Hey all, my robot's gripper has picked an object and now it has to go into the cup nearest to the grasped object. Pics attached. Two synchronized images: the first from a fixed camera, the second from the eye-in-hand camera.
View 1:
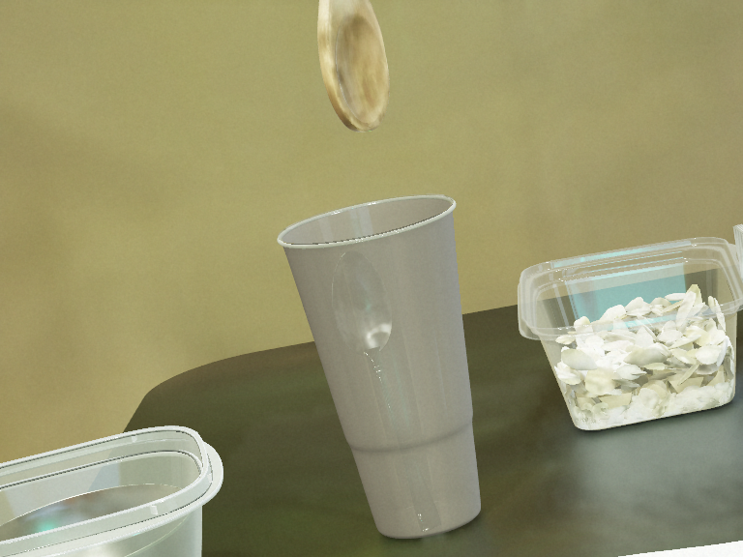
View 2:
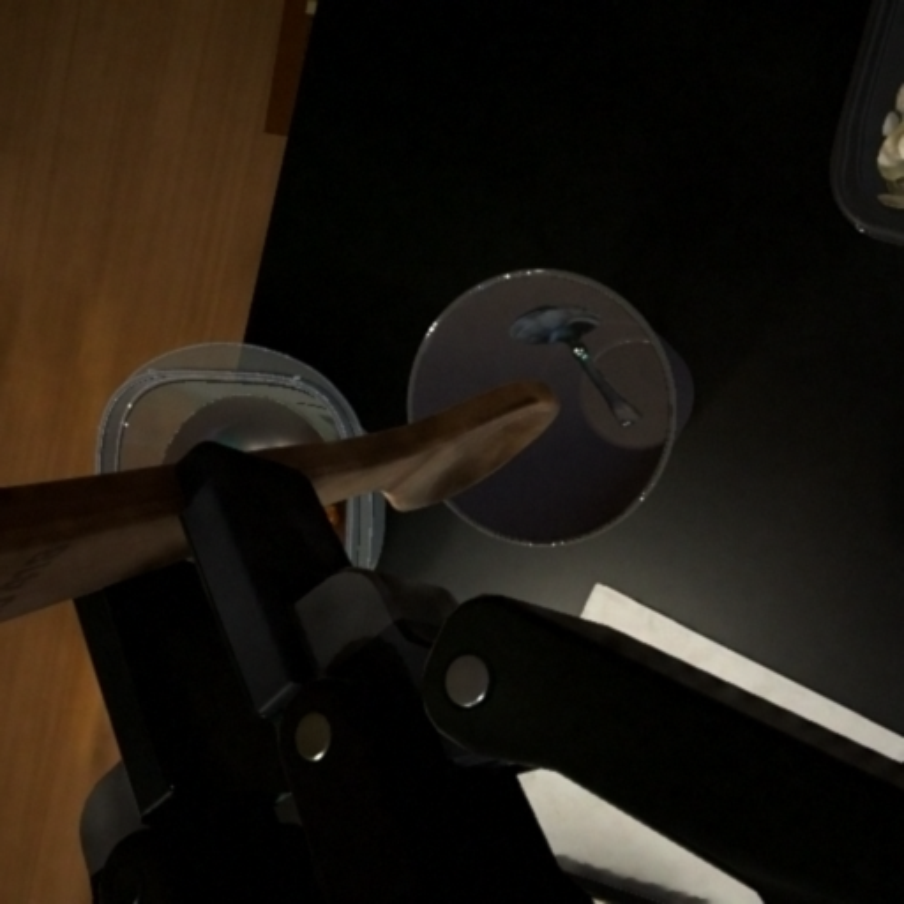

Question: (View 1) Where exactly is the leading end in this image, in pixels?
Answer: [366, 131]

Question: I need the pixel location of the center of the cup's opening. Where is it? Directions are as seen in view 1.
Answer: [365, 218]

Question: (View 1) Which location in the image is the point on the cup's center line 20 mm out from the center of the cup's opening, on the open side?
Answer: [358, 182]

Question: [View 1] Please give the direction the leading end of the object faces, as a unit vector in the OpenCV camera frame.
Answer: [0.14, 0.97, 0.19]

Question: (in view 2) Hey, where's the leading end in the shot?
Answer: [516, 439]

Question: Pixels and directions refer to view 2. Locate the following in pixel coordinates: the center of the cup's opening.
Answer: [533, 409]

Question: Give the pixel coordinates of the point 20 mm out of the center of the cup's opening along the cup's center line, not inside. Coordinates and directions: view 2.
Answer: [515, 412]

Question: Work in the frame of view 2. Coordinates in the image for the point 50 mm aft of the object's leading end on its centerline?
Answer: [467, 452]

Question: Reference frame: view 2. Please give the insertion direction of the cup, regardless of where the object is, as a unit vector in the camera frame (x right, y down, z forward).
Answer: [0.37, -0.09, 0.92]

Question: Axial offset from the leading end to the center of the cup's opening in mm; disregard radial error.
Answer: 47 mm

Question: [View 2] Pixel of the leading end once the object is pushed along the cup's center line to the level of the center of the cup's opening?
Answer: [558, 429]

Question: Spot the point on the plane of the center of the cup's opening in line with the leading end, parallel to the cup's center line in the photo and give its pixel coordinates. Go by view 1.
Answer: [384, 216]

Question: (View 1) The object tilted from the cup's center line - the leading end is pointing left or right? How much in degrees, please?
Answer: left, 3°

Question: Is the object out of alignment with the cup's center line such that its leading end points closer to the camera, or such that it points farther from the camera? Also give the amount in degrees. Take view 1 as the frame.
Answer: closer, 1°

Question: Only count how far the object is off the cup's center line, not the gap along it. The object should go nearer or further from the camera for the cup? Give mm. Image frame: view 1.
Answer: Further, 5 mm.

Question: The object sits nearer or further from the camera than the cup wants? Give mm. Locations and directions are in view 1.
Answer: Nearer, 5 mm.

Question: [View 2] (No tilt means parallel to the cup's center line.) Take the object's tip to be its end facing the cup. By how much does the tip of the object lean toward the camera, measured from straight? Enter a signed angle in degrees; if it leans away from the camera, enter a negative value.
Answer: -4°

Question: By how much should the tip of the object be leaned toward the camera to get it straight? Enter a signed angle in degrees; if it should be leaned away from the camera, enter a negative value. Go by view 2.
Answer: 4°
